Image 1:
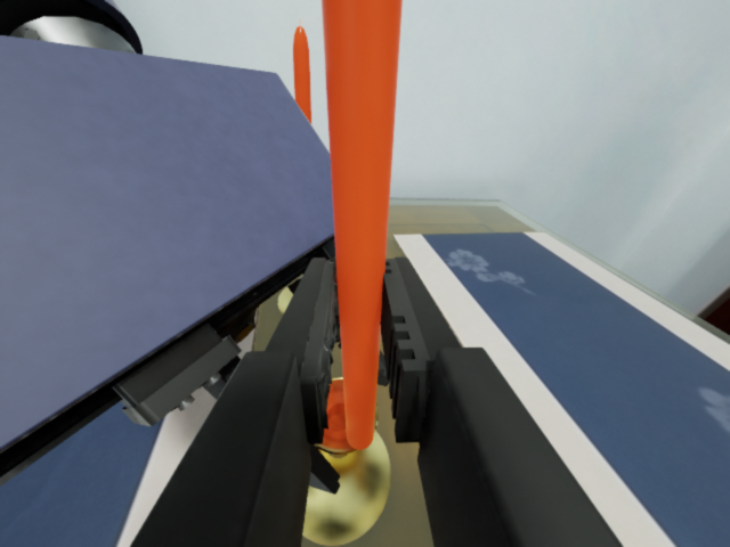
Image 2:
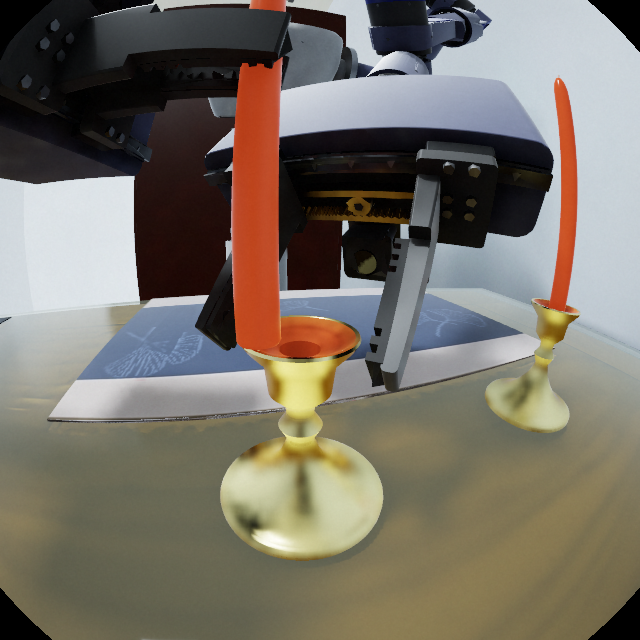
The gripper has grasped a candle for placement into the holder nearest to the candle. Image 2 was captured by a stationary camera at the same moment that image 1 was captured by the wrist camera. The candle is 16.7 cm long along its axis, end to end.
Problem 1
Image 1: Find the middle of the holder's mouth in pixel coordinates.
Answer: x=340, y=410

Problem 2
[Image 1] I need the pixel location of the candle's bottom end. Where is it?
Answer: x=360, y=435

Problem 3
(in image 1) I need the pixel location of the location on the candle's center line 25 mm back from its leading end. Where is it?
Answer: x=360, y=406

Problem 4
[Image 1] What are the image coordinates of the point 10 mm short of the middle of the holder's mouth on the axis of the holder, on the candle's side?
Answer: x=341, y=398

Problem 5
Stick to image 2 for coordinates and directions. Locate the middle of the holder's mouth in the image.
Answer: x=300, y=332

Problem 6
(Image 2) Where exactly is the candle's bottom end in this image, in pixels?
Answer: x=258, y=343

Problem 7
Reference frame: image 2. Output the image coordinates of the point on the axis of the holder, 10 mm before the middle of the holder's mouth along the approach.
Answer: x=300, y=298

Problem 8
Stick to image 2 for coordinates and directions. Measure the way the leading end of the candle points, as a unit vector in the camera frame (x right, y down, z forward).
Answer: [0.00, 0.97, 0.24]

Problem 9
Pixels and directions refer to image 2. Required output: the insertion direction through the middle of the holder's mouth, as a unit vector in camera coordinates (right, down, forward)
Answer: [-0.03, 0.95, 0.31]

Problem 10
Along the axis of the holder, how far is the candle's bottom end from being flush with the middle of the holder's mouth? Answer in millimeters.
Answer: 0.5 mm

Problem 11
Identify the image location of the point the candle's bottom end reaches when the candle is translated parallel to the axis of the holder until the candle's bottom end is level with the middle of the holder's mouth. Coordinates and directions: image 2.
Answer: x=259, y=345

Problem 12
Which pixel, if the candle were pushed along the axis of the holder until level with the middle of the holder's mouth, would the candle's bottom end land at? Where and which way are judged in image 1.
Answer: x=359, y=436

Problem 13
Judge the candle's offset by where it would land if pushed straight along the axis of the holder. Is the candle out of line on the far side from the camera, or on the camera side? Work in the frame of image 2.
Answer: On the camera side, 8.3 mm.

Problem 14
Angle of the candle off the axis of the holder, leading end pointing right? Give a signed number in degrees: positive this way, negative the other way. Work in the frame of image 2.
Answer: 1

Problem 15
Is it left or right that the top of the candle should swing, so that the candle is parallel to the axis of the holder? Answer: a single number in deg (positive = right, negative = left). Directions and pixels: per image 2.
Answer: 1

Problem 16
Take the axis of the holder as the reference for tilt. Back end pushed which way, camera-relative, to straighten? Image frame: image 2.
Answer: Toward the camera.

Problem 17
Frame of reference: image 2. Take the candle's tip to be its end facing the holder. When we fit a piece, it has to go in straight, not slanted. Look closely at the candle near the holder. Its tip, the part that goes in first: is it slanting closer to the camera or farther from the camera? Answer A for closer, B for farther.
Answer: A

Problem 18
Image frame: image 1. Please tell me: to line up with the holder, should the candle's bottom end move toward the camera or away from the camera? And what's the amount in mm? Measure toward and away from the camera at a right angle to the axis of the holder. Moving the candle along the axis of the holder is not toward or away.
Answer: 10.0 mm away

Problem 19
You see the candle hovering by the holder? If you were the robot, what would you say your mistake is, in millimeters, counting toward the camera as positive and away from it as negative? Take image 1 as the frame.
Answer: +10.0 mm
